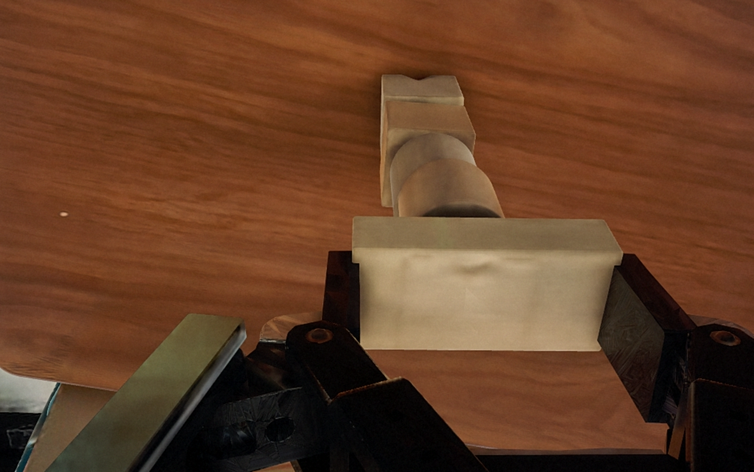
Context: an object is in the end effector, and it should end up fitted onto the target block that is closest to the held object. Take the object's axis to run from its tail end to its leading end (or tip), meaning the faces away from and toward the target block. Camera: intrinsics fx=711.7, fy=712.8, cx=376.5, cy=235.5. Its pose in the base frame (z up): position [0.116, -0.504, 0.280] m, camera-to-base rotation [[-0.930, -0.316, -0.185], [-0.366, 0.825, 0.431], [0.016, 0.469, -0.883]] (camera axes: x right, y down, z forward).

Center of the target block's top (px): (457,252)
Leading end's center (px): (473,266)
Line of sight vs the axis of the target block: 30 deg
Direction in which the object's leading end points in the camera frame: [-0.01, -0.51, 0.86]
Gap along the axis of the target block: 8.3 mm
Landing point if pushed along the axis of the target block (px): (469,250)
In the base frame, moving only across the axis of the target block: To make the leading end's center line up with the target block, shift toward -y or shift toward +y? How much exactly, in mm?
+y, 1.7 mm
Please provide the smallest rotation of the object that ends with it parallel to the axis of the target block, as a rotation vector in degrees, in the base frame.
[3, 1, 0]
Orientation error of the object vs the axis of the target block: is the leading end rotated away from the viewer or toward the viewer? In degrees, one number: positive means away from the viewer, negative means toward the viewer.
-3
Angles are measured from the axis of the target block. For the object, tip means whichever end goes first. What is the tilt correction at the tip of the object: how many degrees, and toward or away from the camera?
3° away from the camera
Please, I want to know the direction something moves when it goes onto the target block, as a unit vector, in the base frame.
[0.00, 0.00, -1.00]
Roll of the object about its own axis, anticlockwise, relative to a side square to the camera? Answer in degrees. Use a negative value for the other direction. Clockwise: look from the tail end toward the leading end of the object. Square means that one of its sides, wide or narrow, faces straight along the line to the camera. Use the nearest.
-16
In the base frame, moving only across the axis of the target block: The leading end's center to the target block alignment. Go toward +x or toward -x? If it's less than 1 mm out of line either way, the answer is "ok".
+x
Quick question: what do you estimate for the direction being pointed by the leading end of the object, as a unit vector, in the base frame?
[0.01, -0.05, -1.00]
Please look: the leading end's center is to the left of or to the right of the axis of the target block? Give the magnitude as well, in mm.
Right, 3.0 mm
